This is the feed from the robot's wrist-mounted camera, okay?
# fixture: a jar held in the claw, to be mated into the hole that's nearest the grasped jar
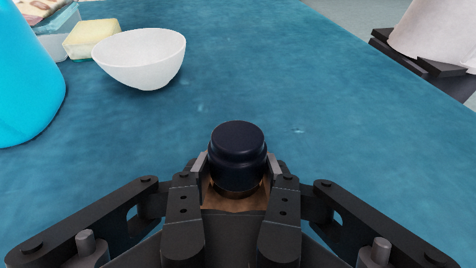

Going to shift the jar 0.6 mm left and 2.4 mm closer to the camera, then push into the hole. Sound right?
No. That move goes the wrong way. Swing the jar's top 8 degrees closer to the camera, pivoting on its bottom. Move the jar 0.6 mm left and 2.4 mm farther from the camera. Then push it straight in.
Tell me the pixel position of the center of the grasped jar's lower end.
(236, 170)
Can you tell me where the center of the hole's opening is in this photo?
(236, 175)
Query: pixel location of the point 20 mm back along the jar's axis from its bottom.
(237, 151)
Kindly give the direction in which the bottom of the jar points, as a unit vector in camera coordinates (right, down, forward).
[-0.02, 0.79, 0.62]
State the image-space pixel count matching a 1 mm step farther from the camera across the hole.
1.1
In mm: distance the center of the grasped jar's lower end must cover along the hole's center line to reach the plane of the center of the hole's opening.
9.4 mm
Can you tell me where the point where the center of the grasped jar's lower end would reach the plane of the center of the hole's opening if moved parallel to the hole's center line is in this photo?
(236, 177)
